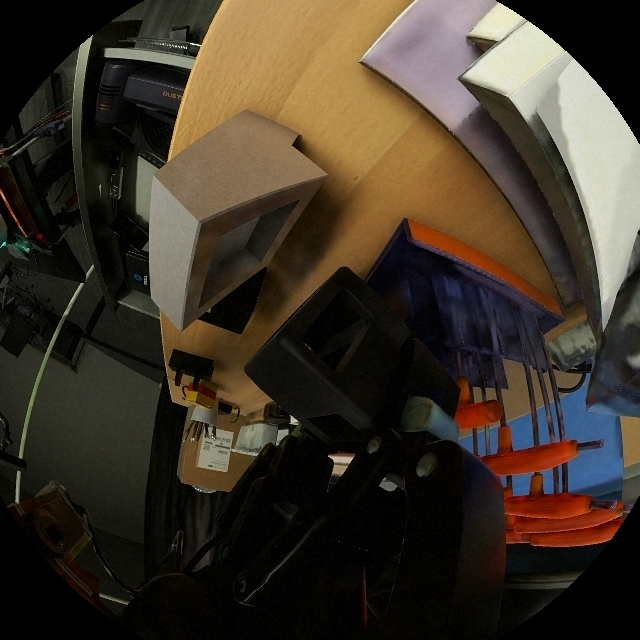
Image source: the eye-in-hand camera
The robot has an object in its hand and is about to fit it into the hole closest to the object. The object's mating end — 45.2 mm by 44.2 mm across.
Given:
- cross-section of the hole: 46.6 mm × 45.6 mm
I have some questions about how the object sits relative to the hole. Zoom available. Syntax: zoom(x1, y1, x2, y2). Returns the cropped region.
zoom(100, 130, 420, 450)
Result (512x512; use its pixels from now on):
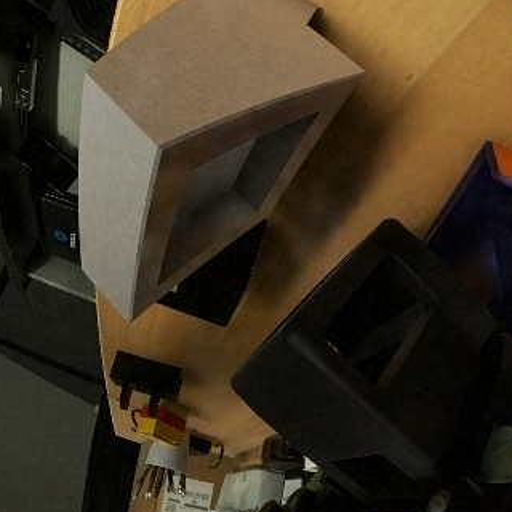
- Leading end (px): (302, 301)
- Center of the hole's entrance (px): (233, 197)
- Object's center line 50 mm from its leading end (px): (437, 429)
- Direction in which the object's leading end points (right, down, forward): [-0.71, -0.69, -0.11]
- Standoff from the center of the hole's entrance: 32.0 mm
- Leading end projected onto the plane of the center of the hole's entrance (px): (212, 213)

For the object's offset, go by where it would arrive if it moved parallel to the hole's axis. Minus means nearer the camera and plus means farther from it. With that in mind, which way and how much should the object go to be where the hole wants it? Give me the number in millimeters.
+3.2 mm

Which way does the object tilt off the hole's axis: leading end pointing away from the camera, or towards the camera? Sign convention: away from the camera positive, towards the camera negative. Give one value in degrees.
-0.7

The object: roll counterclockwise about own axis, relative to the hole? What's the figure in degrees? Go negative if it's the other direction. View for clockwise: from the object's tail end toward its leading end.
+2.4

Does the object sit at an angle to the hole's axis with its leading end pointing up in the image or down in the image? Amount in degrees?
0.0 degrees

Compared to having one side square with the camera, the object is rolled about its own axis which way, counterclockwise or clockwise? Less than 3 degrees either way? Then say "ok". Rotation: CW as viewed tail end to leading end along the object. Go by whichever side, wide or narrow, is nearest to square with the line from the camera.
Clockwise

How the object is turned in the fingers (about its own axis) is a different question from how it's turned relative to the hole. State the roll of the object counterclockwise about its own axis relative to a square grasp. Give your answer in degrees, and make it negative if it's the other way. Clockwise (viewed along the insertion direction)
+1.0
